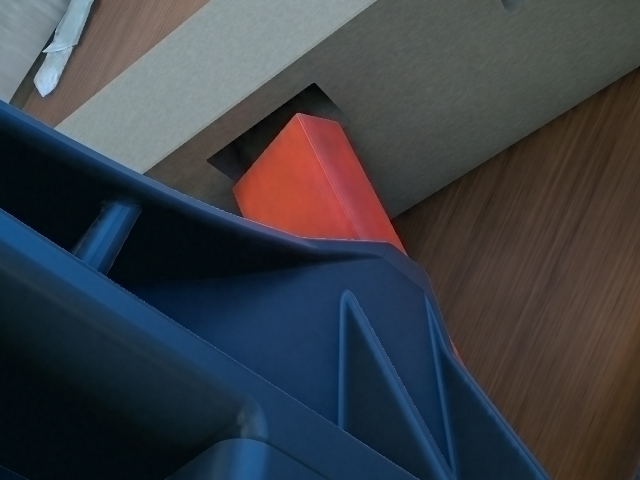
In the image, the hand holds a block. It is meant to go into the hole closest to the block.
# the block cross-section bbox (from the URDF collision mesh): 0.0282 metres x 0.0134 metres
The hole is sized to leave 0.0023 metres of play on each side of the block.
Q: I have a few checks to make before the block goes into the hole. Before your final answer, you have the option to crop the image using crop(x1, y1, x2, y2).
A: crop(170, 40, 410, 280)
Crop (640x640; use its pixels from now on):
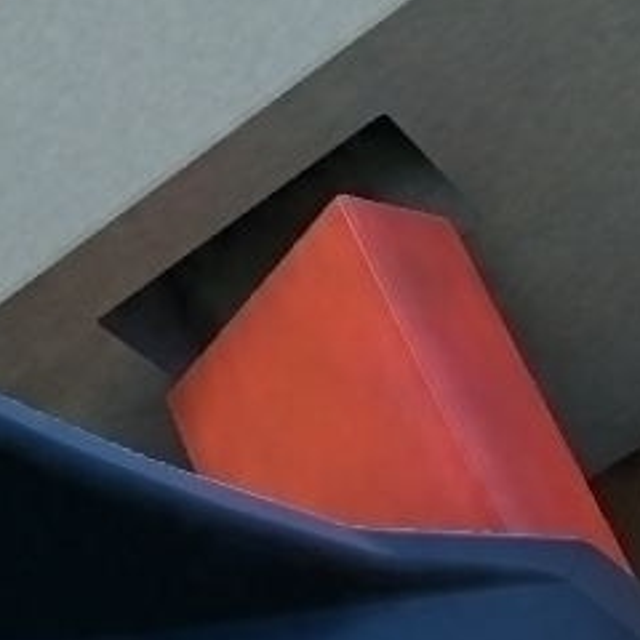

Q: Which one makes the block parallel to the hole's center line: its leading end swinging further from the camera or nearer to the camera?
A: further

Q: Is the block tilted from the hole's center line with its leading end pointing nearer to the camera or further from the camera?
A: nearer

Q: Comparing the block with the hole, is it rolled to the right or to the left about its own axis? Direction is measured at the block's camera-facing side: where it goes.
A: left

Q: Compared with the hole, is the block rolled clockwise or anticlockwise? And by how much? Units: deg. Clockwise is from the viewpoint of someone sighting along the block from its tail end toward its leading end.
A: anticlockwise, 21 degrees

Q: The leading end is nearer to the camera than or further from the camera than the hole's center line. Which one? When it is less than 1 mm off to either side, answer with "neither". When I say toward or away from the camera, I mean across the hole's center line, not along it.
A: neither

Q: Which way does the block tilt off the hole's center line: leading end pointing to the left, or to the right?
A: left
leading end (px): (303, 308)
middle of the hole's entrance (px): (292, 269)
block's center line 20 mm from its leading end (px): (386, 489)
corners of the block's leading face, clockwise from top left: (338, 189), (450, 215), (273, 409), (162, 397)
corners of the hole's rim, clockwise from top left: (94, 321), (384, 111), (485, 218), (212, 405)
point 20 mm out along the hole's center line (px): (351, 431)
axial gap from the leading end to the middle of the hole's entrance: 5.2 mm
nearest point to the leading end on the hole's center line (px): (306, 309)
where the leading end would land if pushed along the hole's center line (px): (288, 268)
